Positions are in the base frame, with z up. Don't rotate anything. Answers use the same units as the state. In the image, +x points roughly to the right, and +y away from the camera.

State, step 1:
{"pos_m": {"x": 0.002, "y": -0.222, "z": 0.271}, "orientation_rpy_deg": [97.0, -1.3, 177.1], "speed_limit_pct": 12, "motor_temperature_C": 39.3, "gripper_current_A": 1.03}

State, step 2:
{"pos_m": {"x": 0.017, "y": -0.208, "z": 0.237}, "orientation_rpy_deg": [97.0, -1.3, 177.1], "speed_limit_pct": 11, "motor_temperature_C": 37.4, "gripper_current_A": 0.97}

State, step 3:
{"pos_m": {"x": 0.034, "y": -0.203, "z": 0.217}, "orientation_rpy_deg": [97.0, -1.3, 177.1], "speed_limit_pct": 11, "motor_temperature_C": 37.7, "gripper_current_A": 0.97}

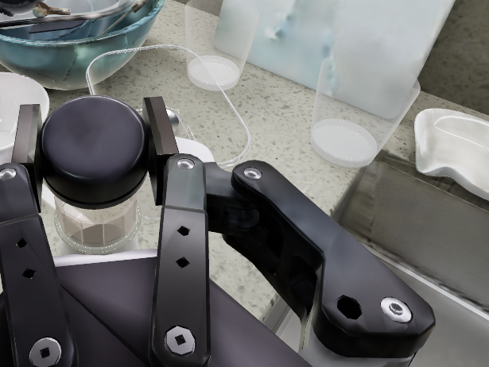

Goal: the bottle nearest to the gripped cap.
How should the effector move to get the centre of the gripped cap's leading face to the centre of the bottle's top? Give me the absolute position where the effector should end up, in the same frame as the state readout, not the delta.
{"x": 0.034, "y": -0.197, "z": 0.193}

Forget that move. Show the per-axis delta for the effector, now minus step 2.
{"x": 0.017, "y": 0.005, "z": -0.020}

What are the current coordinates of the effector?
{"x": 0.034, "y": -0.203, "z": 0.217}

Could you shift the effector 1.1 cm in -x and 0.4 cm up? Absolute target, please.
{"x": 0.023, "y": -0.203, "z": 0.221}
